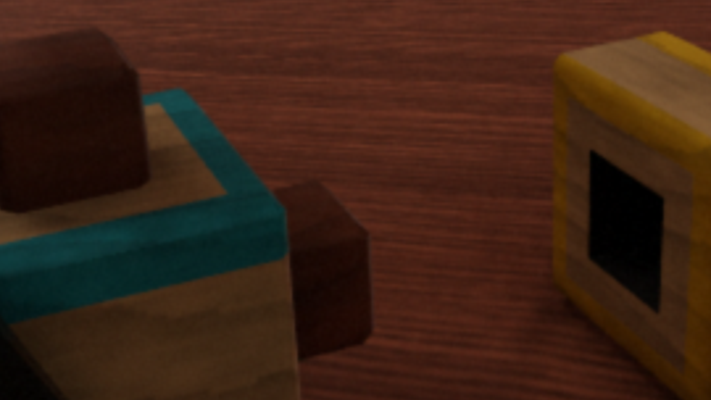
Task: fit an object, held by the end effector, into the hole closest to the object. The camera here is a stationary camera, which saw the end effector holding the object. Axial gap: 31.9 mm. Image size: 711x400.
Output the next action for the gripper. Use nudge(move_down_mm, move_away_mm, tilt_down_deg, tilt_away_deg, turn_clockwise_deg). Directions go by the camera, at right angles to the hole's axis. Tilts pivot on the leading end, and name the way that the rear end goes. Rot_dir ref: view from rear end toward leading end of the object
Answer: nudge(4.1, 2.9, 0, 0, 0)
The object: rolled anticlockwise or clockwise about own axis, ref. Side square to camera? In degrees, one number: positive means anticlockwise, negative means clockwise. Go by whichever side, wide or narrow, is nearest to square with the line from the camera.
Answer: -30
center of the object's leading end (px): (352, 257)
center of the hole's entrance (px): (623, 230)
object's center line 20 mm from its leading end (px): (159, 304)
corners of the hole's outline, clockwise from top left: (589, 147), (664, 197), (659, 316), (587, 258)
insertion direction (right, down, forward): [0.94, -0.20, 0.29]
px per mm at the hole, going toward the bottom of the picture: 9.3
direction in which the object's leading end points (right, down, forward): [0.94, -0.19, 0.28]
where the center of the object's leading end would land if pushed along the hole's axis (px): (626, 189)
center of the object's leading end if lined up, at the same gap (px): (353, 299)
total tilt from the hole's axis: 0°
